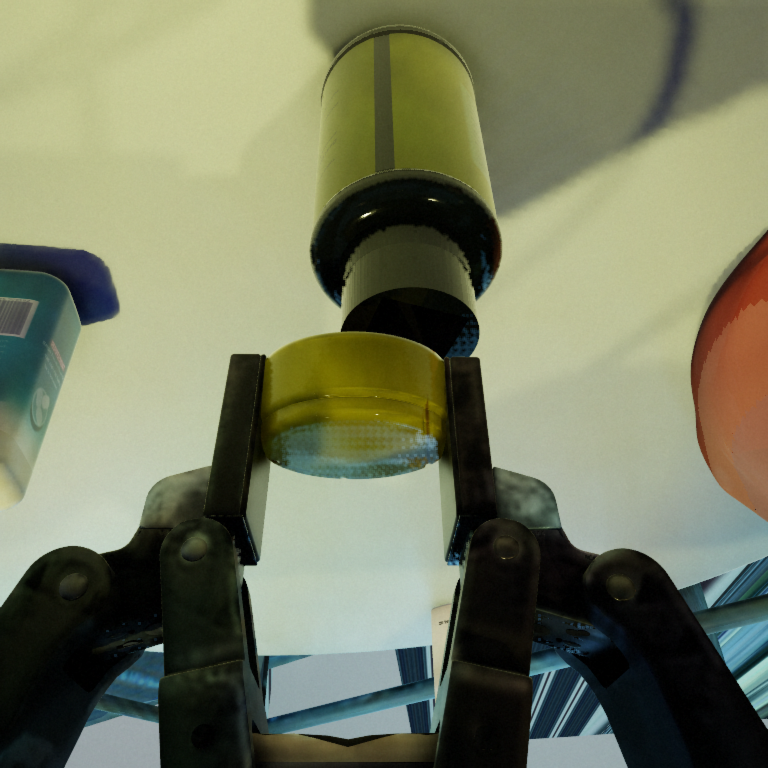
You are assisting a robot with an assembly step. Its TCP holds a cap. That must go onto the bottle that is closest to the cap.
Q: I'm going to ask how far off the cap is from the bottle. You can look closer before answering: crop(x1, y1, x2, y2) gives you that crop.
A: crop(120, 70, 580, 530)
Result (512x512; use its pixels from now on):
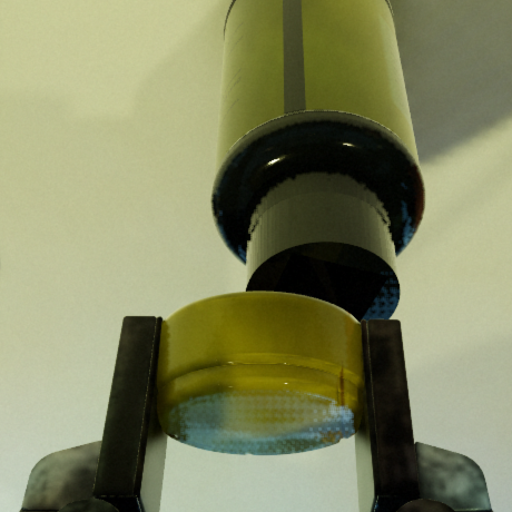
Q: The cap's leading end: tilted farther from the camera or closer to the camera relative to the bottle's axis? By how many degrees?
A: closer, 13°
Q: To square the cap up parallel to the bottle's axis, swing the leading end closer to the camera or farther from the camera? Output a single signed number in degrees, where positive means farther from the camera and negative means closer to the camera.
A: 13
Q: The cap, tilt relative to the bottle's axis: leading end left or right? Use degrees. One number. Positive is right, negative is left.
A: 0
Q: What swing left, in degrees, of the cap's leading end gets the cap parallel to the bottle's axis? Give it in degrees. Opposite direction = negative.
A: 0
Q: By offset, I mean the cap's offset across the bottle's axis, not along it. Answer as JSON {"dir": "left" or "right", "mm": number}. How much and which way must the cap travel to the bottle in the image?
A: {"dir": "right", "mm": 12.5}
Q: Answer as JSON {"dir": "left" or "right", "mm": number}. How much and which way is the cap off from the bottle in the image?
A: {"dir": "left", "mm": 12.5}
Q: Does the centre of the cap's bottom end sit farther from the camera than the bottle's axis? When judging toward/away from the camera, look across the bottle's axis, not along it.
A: no
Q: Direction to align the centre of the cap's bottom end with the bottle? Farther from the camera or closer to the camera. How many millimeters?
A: farther, 4.7 mm
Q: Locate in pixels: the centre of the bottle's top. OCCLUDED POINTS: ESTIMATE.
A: (322, 297)
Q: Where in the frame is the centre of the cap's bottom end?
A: (261, 341)
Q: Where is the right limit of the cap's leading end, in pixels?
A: (364, 339)
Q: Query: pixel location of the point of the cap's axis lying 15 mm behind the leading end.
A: (261, 414)
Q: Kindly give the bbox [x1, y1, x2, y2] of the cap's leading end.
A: [157, 291, 364, 381]
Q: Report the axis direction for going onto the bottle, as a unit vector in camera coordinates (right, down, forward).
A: [-0.02, -0.78, 0.62]
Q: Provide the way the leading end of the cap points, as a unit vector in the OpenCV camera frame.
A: [-0.01, -0.91, 0.42]
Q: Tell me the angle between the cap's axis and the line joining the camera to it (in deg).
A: 64°
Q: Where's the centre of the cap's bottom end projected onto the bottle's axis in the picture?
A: (325, 355)
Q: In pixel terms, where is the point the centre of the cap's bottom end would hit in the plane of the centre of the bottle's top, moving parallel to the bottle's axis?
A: (262, 283)
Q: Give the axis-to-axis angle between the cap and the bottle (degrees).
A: 13°
